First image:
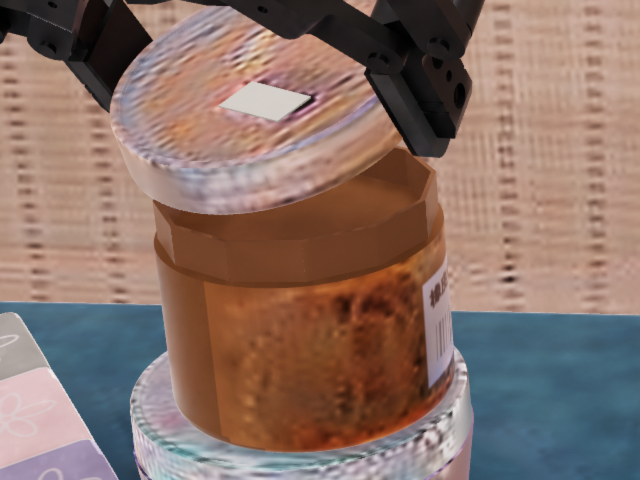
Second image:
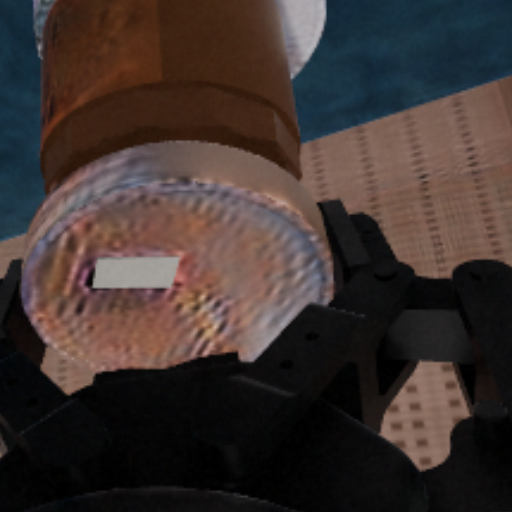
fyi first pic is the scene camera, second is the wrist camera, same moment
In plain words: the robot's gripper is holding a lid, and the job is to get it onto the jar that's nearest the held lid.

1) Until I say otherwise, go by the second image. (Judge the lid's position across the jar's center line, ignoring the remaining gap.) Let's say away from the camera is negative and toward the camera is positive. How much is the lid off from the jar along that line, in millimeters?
+4.3 mm
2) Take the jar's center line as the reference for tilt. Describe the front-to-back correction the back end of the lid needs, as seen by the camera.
Leaning away from the camera
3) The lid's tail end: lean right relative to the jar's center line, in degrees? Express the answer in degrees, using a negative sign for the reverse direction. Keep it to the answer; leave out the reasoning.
0
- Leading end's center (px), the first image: (277, 112)
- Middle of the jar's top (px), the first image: (294, 186)
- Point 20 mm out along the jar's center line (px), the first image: (287, 116)
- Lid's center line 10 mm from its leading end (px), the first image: (266, 81)
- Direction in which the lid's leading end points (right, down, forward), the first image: [0.27, 0.75, 0.60]
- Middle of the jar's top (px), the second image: (172, 199)
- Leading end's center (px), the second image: (174, 261)
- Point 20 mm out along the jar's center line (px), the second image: (176, 259)
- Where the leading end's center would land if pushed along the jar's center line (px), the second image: (170, 192)
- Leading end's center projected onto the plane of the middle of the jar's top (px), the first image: (285, 191)
